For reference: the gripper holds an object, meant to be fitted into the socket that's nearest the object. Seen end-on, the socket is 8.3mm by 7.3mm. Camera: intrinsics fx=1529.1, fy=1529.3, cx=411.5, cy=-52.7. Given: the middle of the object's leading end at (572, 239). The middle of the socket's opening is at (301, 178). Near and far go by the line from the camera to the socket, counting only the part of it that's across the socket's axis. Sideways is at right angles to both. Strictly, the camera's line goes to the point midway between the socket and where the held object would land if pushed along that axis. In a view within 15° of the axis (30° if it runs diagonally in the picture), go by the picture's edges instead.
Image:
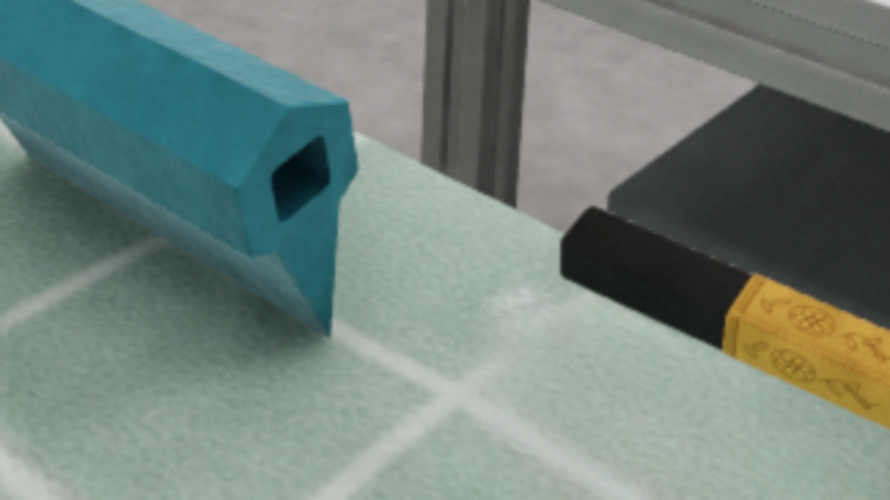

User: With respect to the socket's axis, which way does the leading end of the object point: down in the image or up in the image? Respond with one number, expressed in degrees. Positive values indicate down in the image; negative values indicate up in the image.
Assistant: 2

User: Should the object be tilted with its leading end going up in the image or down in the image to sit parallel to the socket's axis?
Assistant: Up

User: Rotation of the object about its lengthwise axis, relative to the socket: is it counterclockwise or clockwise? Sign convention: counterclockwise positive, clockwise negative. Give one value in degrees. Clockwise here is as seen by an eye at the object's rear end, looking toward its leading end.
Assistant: -1

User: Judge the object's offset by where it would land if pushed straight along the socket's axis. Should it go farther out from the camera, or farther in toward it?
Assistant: Farther in toward the camera, 6 mm.

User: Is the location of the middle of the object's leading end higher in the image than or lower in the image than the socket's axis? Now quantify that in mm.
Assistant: Higher, 7 mm

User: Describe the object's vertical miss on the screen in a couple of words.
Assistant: Too far up

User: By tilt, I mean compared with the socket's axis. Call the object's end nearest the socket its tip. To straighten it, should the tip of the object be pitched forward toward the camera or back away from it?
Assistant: The tip should be pitched back away from the camera.

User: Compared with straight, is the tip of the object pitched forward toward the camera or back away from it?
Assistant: The tip is pitched forward toward the camera.
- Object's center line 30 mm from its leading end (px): (862, 367)
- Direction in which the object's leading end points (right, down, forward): [-0.82, -0.29, 0.50]
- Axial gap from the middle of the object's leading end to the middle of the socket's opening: 29 mm
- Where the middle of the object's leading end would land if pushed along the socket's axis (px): (358, 134)
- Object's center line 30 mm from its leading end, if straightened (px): (850, 374)
